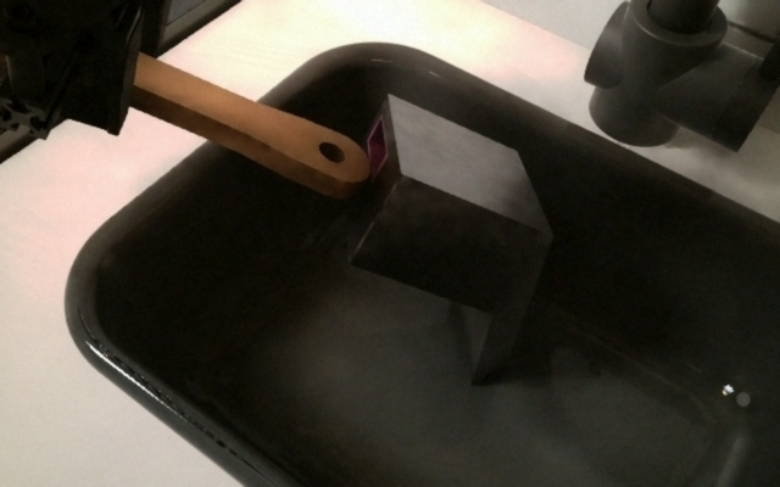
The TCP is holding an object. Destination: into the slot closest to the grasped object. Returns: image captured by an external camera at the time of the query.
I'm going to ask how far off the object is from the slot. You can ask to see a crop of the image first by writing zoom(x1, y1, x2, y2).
zoom(100, 0, 470, 370)
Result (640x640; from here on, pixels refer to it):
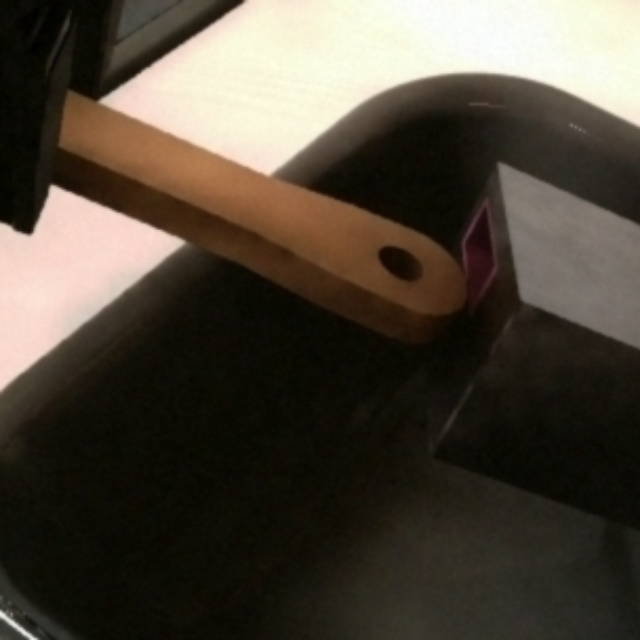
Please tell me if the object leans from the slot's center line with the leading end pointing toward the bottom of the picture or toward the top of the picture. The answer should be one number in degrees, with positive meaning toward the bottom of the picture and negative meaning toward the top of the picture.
1
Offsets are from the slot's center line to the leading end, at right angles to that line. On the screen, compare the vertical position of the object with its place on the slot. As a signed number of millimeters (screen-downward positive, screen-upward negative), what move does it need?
-10 mm
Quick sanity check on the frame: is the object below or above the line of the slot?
Below
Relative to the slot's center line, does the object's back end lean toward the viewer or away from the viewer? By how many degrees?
Toward, 1°
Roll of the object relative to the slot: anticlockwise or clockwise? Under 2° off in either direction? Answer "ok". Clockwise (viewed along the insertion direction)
Clockwise
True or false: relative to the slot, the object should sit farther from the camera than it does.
True
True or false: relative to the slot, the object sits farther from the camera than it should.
False
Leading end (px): (458, 306)
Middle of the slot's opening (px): (478, 254)
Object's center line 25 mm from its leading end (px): (333, 253)
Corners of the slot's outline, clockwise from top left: (486, 204), (494, 266), (471, 307), (464, 243)
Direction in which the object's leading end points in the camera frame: [0.88, 0.34, 0.34]
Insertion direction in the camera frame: [0.89, 0.33, 0.33]
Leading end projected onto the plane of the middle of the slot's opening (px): (464, 308)
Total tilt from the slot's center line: 1°
